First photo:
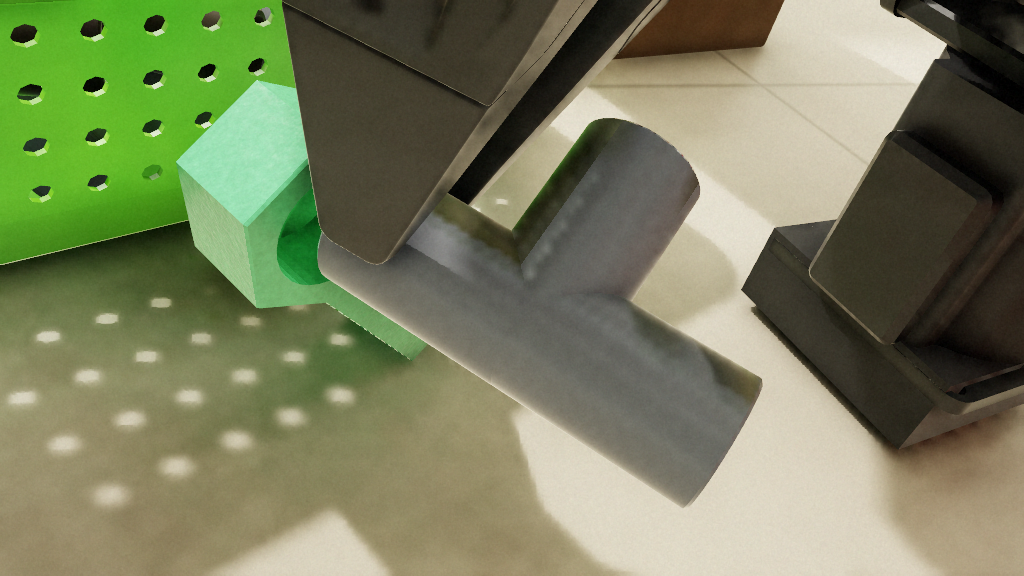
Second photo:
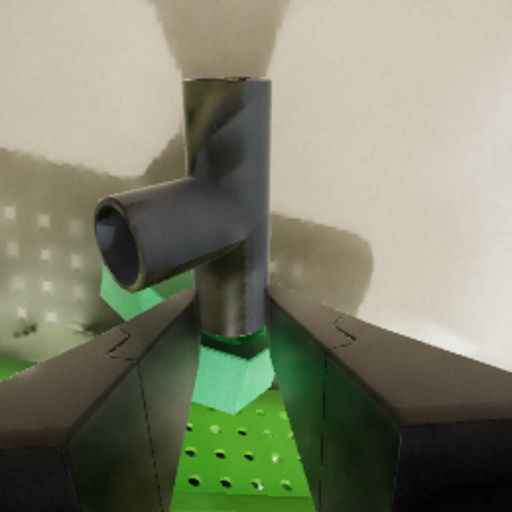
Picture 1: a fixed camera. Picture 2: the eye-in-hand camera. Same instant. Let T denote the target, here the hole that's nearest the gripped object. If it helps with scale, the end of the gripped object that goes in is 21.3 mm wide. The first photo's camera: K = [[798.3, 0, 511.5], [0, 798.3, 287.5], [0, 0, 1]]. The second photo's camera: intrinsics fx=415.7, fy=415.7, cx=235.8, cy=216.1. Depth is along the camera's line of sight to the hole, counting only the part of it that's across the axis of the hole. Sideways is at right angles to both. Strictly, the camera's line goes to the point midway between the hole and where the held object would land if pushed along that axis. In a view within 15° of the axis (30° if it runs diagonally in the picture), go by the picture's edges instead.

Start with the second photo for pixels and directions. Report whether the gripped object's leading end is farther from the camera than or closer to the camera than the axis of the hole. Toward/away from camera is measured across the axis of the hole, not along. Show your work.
The second photo: leading end at (231, 315), hole at (228, 319)
The first photo: leading end at (360, 219), hole at (335, 228)
Let g be the gap along the axis, d the offset away from the second photo's camera, and s the offset to the right in the second photo
s ≈ 0.6 mm
In the second photo it looks 1.3 mm out along the axis: 0.83 g + 0.56 d = 1.3
In the first photo it looks -3.7 mm across the axis (down is positive): 0.86 d + 0.51 s = -3.7
Solving: g = 4.7 mm, d = -4.7 mm
Final answer: closer
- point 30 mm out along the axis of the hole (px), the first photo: (459, 335)
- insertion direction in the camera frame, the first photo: [-0.71, -0.56, 0.43]
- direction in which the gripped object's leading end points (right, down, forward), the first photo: [-0.83, -0.51, 0.23]
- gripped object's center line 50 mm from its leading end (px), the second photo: (227, 142)
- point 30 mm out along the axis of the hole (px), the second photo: (251, 230)
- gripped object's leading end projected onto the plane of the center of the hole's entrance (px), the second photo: (228, 328)
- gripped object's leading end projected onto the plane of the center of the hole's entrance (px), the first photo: (342, 204)
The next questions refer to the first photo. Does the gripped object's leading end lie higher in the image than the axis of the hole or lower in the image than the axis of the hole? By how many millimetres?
higher, 3.8 mm
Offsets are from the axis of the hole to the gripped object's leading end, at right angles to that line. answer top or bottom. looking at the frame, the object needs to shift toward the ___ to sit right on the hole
bottom
